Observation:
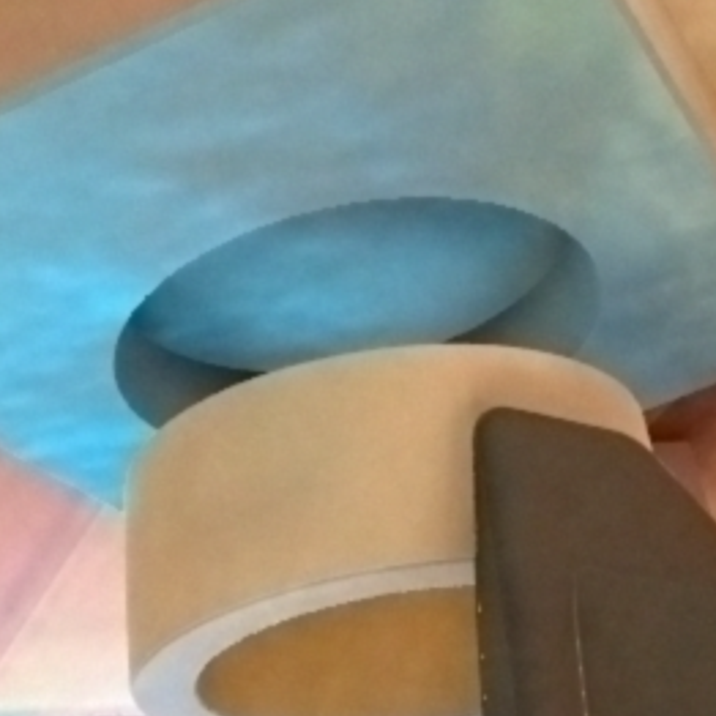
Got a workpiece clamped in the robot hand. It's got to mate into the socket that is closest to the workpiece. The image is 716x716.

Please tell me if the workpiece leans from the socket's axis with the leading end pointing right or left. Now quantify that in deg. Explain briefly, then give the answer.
Leading end at (389, 467)
10 mm back along its center line: (404, 594)
If it were straight, that would be at (412, 591)
The difference has a component of 7.9 px left
At about 13.75 px/mm, that's 7.9 / 13.75 = 0.6 mm
Its rear end leans asin(0.6 / 10) = 3° that way, so its leading end points right
So: right, 3°

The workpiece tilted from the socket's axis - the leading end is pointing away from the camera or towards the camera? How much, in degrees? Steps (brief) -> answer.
If it were straight, the workpiece would be seen about 65° from end-on
It's seen about 67° from end-on
Its rear end leans 67 - 65 = 2° away from the camera, so its leading end points towards the camera
So: towards, 2°

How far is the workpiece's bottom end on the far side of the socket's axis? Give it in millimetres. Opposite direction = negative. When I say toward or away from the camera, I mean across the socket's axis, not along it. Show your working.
Leading end at (389, 467), socket at (363, 341)
Gap along the axis ≈ 13.2 mm
Pushed straight in, it lands at (362, 320)
Its miss has a component of 21.2 px towards the camera
Scale that way ≈ 6.14 px/mm
Offset = 21.2 / 6.14 = 3.5 mm
So: -3.5

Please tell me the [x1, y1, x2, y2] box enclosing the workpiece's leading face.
[125, 343, 643, 566]

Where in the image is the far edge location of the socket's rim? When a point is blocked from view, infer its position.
(383, 449)

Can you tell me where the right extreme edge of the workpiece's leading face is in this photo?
(644, 429)

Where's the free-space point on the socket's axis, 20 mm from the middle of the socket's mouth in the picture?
(405, 569)

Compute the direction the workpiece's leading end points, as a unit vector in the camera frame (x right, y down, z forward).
[-0.15, -0.81, 0.57]

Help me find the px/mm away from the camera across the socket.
6.0
